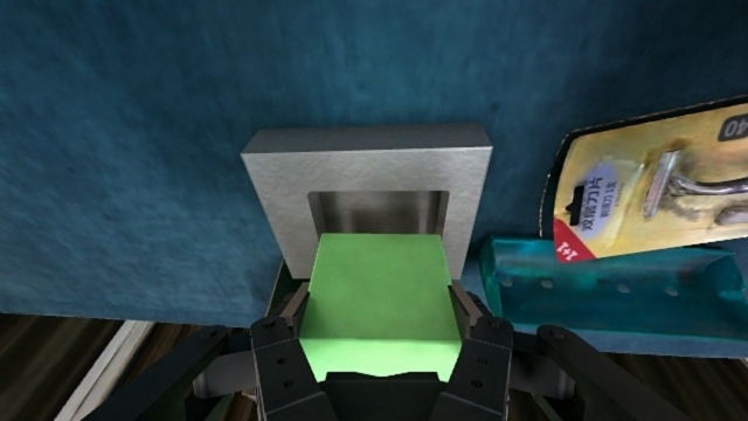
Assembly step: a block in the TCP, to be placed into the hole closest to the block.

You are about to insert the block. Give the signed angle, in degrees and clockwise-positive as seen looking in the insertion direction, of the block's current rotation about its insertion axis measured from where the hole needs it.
+2.0°

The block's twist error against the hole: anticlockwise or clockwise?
The twist error is clockwise.

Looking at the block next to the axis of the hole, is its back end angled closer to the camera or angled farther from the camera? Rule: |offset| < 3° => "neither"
closer

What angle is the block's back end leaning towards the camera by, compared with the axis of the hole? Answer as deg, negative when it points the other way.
+4.6

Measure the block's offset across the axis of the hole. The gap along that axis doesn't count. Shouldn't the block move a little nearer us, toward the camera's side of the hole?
Yes

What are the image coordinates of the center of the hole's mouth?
(379, 234)

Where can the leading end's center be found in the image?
(380, 267)

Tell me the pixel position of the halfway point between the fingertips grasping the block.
(380, 300)

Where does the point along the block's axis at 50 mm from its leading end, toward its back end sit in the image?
(376, 340)

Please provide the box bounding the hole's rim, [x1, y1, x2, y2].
[304, 188, 450, 268]

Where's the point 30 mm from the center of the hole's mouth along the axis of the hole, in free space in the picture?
(377, 276)

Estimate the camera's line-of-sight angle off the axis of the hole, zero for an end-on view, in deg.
46.5°

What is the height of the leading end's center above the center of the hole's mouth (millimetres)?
3.8 mm

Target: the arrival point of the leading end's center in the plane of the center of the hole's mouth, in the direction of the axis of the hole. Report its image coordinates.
(380, 262)
